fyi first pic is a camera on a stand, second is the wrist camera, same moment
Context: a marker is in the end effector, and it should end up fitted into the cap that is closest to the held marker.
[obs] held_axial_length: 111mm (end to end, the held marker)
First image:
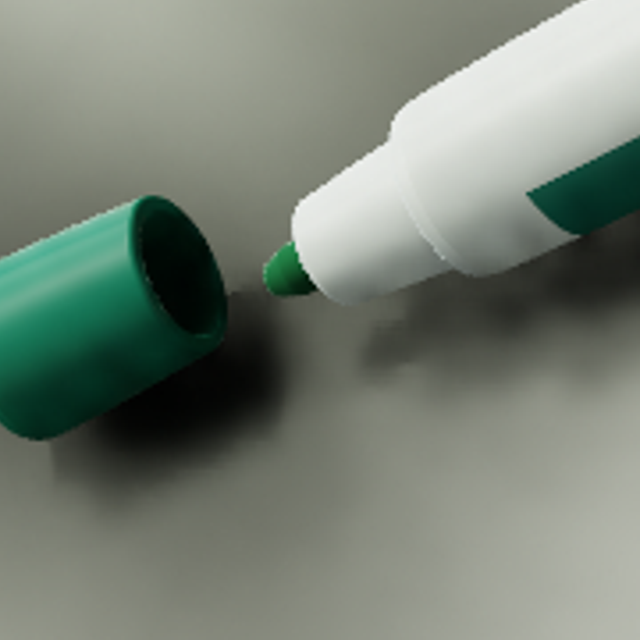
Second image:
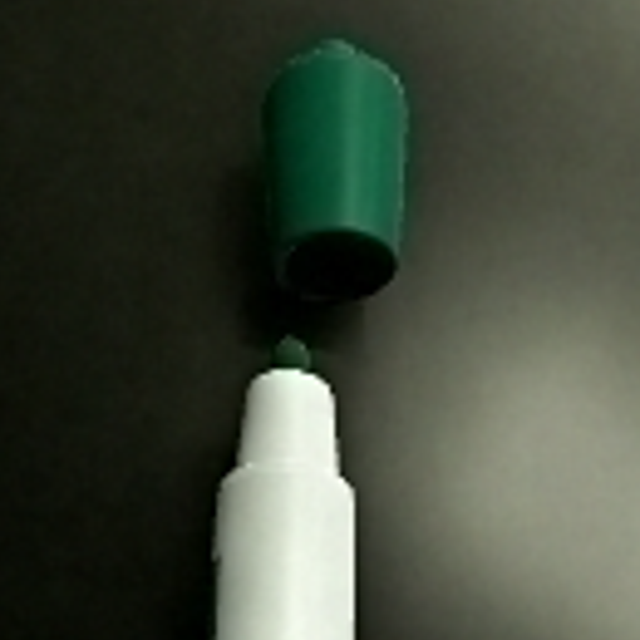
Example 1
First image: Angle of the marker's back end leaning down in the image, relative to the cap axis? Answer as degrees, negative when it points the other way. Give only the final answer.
-3

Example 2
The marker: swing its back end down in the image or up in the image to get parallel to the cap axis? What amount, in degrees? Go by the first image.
3° down

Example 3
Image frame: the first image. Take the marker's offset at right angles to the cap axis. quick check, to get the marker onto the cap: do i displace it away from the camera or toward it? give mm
away from the camera, 3.0 mm

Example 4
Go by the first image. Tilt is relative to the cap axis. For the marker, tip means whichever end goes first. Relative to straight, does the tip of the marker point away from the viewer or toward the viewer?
away

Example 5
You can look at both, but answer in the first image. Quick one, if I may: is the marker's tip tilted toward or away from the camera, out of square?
Away
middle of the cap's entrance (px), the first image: (182, 272)
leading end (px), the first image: (272, 282)
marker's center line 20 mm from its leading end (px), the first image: (438, 195)
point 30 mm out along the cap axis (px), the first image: (440, 155)
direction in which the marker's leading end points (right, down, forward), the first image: [-0.74, 0.36, 0.57]
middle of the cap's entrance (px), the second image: (334, 269)
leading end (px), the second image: (291, 345)
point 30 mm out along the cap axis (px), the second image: (329, 492)
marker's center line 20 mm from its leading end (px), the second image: (286, 487)
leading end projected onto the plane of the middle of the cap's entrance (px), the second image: (293, 269)
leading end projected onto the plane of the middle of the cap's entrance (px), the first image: (186, 319)

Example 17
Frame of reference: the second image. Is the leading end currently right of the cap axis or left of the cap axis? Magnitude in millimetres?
5.4 mm left
